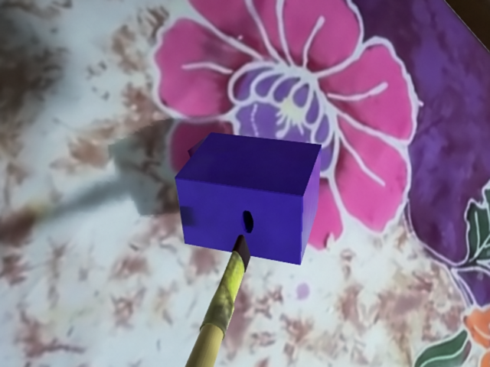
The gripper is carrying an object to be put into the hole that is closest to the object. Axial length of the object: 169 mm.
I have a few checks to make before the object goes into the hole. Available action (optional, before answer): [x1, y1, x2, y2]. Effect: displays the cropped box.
[150, 150, 320, 320]
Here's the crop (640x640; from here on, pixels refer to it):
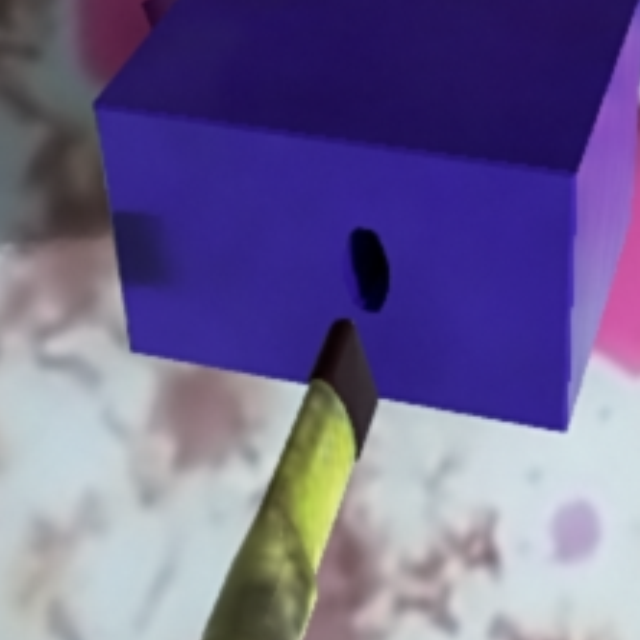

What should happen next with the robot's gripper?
Tilt the object's back end 3 deg to the left and 7 deg further from the camera, pivoting on its leading end. Move the object 3 mm to the left and 5 mm further from the camera. Then slide it straight in.
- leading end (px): (356, 358)
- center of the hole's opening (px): (365, 270)
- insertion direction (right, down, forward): [0.30, -0.54, 0.79]
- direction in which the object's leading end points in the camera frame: [0.22, -0.47, 0.86]
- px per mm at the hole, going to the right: 9.7

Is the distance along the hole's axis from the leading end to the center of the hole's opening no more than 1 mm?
no
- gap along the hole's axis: 17 mm
